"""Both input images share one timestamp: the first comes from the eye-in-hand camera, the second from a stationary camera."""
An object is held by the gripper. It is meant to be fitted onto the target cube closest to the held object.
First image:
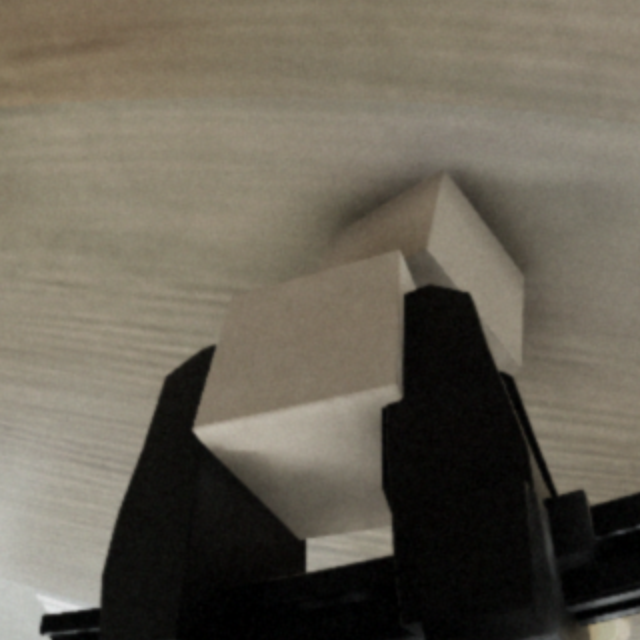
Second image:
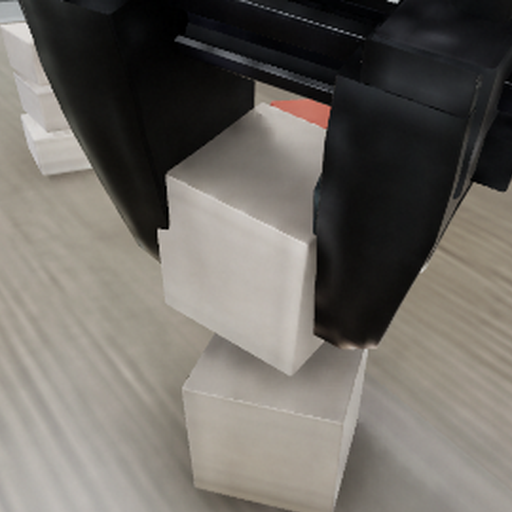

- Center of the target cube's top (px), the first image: (407, 344)
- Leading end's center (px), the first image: (345, 338)
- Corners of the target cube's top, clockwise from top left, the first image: (293, 321), (426, 246), (522, 369), (392, 424)
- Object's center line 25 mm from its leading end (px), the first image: (333, 457)
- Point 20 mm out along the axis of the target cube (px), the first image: (389, 429)
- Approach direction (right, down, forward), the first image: [0.21, -0.66, 0.73]
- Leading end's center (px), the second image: (272, 297)
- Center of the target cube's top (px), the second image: (284, 352)
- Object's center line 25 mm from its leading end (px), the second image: (280, 182)
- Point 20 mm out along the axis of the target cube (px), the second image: (286, 258)
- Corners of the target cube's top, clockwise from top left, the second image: (236, 294), (373, 321), (344, 423), (179, 387)
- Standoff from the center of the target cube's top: 4.9 mm
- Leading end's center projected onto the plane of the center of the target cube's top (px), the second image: (272, 317)
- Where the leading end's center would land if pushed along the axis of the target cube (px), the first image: (351, 320)
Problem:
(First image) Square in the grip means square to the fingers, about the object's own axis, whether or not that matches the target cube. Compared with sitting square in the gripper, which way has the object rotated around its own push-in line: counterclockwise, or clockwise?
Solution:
It has rotated clockwise, by 6.6 degrees.
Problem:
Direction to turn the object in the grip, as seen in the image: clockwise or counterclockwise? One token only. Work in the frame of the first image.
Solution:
counterclockwise
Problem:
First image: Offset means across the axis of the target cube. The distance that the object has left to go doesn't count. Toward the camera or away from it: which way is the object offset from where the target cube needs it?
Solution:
Toward
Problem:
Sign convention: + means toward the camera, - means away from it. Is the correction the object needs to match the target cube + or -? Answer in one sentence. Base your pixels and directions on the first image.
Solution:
The correction is -.
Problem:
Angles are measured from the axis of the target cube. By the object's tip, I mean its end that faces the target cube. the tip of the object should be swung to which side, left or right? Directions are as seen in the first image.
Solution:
right
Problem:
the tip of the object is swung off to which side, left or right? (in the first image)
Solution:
left
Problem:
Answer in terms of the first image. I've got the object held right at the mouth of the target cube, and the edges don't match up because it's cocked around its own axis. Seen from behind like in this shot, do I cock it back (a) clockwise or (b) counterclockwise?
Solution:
b
